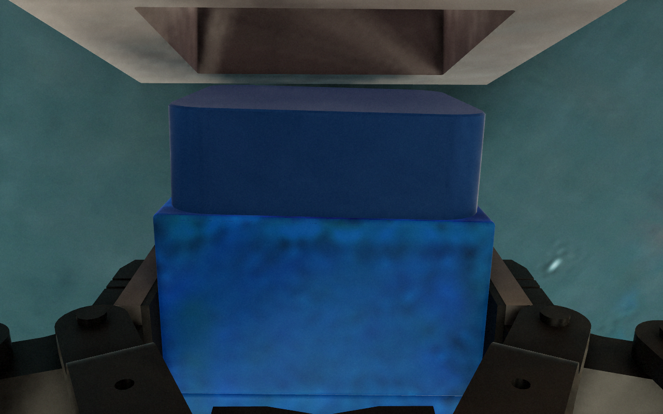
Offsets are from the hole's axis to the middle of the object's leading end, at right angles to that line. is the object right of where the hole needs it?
yes
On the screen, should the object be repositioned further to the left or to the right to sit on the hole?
It should be repositioned further to the left.
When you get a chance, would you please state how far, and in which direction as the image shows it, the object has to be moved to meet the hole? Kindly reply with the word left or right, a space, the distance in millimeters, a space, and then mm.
left 0.8 mm
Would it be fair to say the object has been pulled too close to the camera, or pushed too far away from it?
pushed
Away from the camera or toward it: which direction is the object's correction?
Toward the camera.
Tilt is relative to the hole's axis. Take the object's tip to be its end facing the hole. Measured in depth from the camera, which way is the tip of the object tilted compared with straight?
Toward the camera
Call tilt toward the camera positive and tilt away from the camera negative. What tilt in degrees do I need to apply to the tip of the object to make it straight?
-13.2°
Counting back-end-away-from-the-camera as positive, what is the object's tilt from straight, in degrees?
13.2 degrees
